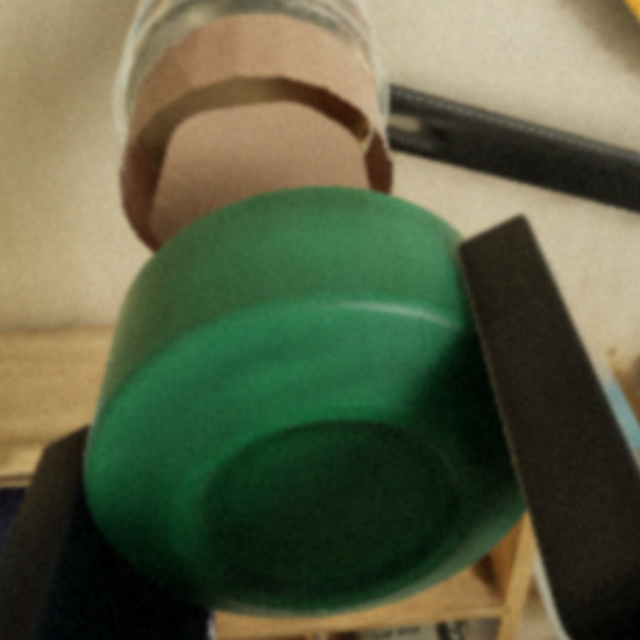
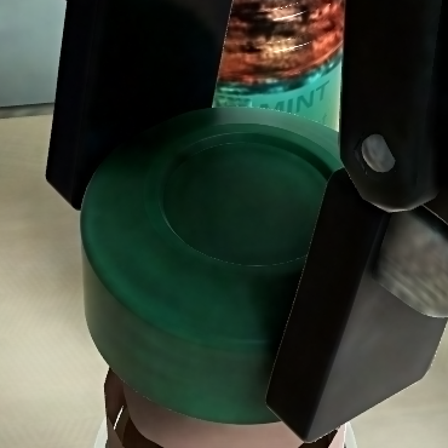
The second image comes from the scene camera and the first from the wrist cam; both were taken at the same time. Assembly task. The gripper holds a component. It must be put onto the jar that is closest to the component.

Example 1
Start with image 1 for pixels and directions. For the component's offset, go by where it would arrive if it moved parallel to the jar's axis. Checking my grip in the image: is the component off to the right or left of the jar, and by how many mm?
Right, 5.0 mm
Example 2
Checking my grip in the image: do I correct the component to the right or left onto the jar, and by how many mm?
Left, 5.0 mm
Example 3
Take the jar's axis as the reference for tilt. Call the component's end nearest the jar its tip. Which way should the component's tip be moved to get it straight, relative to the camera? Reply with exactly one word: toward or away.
toward
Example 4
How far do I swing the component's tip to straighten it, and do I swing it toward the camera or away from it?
4°, toward the camera
